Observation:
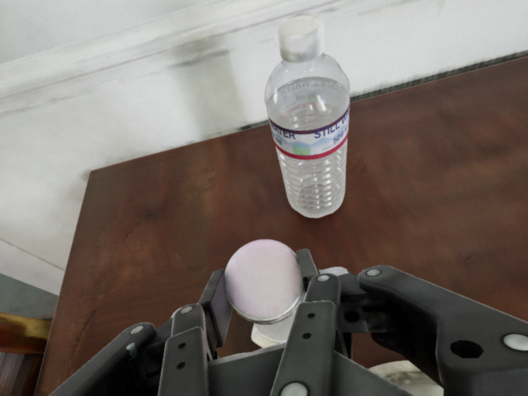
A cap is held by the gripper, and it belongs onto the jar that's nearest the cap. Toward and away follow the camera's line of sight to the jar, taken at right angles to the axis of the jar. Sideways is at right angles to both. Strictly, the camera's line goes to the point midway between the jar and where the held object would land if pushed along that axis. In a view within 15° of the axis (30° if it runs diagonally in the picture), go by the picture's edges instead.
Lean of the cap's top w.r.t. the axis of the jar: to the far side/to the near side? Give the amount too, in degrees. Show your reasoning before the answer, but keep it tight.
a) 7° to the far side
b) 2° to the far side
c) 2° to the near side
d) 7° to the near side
If it were straight, the cap would be seen about 22° from end-on
It's seen about 15° from end-on
Its top leans 22 - 15 = 7° to the near side, so its bottom points to the far side
Answer: d

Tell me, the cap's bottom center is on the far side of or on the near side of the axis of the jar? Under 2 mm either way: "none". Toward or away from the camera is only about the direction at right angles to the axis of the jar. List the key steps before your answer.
Bottom at [266, 281], jar at [280, 306]
Gap along the axis ≈ 26.4 mm
Pushed straight on, it lands at [274, 295]
Its miss has a component of 12.5 px to the far side
Scale that way ≈ 1.62 px/mm
Offset = 12.5 / 1.62 = 7.7 mm
Answer: far side

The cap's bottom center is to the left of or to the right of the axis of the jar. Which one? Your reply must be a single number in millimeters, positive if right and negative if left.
-0.4
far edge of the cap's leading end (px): [247, 249]
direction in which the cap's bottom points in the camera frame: [0.17, 0.46, 0.87]
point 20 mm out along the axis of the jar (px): [275, 296]
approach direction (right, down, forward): [0.20, 0.56, 0.81]
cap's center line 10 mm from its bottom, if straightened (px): [262, 275]
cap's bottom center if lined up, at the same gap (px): [273, 293]
